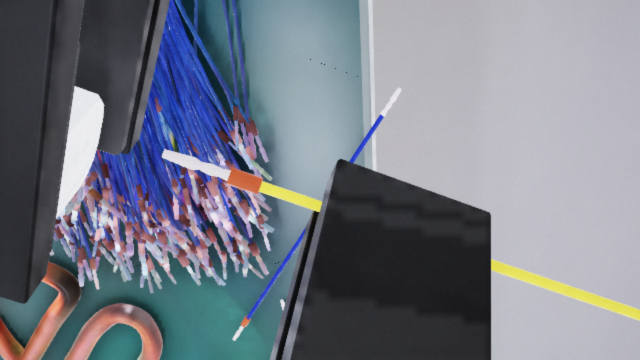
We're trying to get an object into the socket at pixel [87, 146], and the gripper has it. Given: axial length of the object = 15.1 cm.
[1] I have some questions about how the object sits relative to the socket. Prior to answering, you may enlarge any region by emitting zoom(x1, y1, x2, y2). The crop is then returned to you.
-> zoom(30, 0, 310, 280)
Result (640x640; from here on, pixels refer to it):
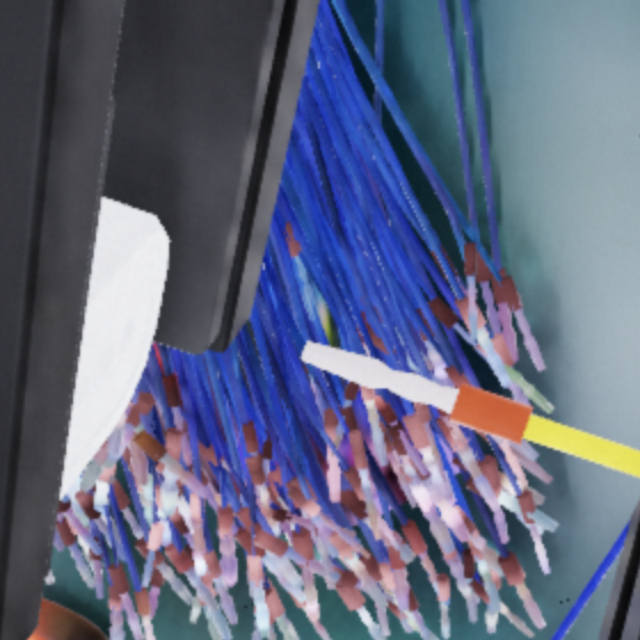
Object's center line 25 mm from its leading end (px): [616, 456]
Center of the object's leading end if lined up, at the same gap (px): [291, 390]
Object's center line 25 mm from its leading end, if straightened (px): [615, 459]
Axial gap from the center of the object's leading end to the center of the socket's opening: 12.6 mm
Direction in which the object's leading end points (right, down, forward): [-0.94, -0.32, -0.10]
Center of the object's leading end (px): [304, 350]
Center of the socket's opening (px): [131, 334]
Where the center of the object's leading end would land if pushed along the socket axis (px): [143, 294]
